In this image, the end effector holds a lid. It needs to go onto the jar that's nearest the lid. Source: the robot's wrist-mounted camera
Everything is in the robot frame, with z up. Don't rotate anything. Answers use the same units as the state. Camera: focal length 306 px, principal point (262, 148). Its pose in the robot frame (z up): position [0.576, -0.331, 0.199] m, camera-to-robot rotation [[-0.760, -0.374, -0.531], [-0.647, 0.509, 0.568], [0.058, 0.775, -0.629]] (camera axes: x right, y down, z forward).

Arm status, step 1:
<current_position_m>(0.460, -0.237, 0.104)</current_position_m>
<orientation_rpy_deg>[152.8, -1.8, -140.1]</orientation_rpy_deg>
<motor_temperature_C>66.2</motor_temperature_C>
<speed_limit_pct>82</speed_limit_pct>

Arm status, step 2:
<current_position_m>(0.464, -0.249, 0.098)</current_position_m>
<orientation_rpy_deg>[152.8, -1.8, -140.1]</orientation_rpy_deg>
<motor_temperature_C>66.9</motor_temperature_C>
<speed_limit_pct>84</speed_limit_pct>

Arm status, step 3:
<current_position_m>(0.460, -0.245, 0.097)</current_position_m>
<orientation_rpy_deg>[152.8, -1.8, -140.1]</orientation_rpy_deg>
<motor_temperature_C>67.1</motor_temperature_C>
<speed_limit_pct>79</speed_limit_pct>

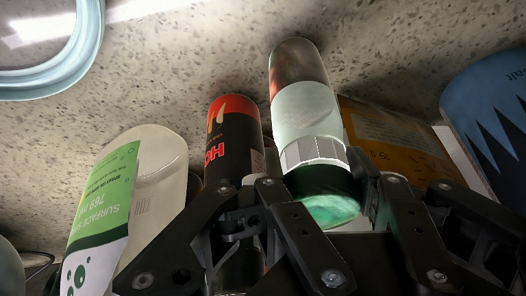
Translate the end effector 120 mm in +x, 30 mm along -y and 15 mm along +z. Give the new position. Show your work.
Now at (0.460, -0.245, 0.097)
Move by (0.120, -0.030, 0.015)
x: 0.460 + 0.120 = 0.580
y: -0.245 - 0.030 = -0.275
z: 0.097 + 0.015 = 0.112
Answer: (0.580, -0.275, 0.112)
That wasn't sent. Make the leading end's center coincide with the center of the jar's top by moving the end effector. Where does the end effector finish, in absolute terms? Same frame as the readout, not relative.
(0.461, -0.248, 0.094)
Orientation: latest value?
[152.8, -1.8, -140.1]
